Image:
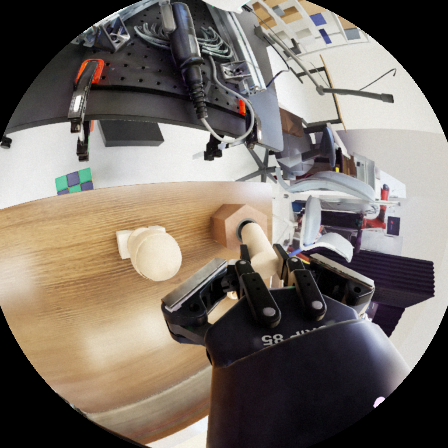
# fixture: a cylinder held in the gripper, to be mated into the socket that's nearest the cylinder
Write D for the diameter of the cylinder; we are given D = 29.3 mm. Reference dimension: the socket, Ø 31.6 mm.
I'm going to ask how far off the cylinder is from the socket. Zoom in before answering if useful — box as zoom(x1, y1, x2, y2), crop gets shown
zoom(220, 180, 340, 300)
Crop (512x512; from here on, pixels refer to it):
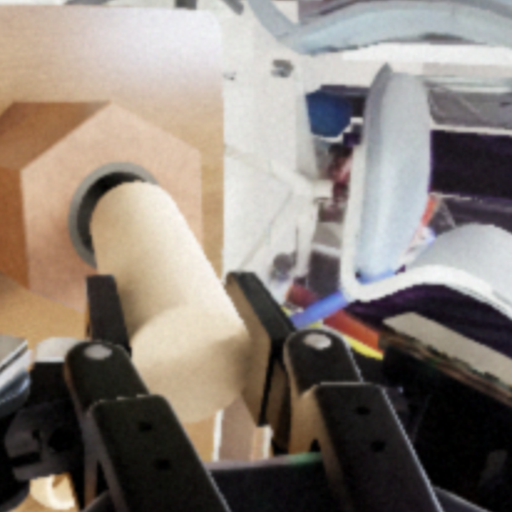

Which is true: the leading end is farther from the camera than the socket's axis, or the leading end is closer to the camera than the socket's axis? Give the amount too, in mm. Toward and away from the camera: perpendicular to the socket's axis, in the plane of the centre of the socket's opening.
farther, 0.5 mm

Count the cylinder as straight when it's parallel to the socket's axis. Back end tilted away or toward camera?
toward
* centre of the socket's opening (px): (119, 217)
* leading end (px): (134, 224)
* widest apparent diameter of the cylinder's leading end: 89 px
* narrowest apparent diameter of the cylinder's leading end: 83 px
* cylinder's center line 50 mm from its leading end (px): (159, 288)
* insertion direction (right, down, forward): [-0.33, -0.10, 0.94]
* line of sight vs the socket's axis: 29.0°
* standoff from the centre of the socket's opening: 10.6 mm
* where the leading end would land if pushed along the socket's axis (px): (119, 219)
